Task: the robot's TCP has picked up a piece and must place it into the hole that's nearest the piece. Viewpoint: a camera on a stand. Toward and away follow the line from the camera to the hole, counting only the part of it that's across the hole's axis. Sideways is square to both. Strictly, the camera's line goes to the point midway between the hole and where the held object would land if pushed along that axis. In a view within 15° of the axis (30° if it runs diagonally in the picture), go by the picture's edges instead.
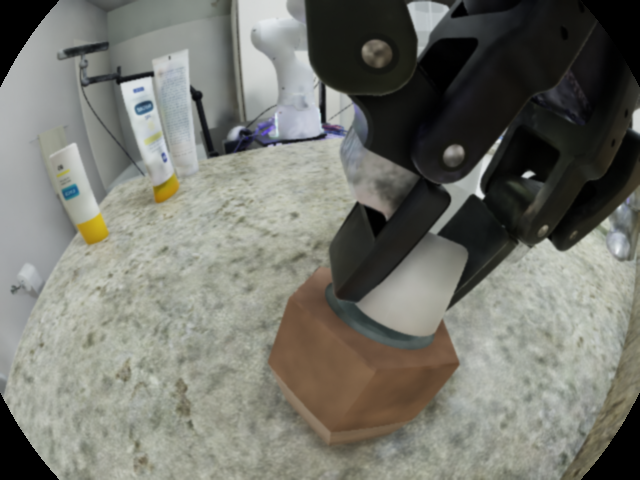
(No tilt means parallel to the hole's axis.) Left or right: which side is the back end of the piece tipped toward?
Left
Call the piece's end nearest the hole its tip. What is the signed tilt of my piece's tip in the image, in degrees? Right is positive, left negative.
3°
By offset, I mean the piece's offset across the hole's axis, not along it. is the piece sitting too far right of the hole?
yes
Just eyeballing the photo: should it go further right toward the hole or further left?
It should go further left.
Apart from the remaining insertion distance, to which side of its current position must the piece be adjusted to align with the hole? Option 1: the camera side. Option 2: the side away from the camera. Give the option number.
2
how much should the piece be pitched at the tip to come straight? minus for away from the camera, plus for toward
-4°
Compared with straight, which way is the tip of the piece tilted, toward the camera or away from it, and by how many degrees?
Toward the camera, 4°
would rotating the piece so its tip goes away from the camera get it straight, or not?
yes
